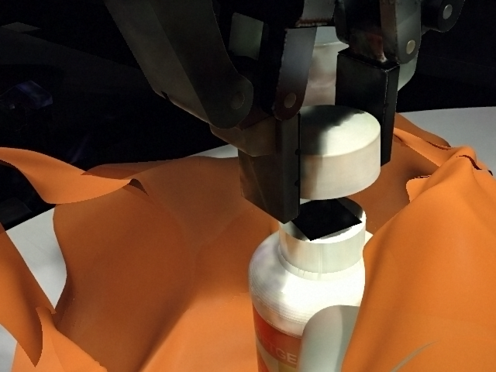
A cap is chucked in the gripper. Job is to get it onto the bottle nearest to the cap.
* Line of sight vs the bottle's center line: 55 degrees
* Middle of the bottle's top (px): (321, 216)
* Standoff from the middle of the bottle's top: 19.4 mm
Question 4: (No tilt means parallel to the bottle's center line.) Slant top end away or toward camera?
toward
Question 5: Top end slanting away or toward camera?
away
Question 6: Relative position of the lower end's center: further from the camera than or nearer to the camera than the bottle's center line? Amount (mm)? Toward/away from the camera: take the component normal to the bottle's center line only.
Further, 0.3 mm
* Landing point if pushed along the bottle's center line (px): (321, 216)
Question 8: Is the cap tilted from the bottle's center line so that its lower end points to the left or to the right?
Right
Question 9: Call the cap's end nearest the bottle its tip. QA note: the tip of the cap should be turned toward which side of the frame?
Left
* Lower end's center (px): (320, 169)
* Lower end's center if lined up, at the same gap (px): (321, 169)
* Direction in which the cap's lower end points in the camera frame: [0.11, 0.86, 0.49]
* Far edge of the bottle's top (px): (321, 192)
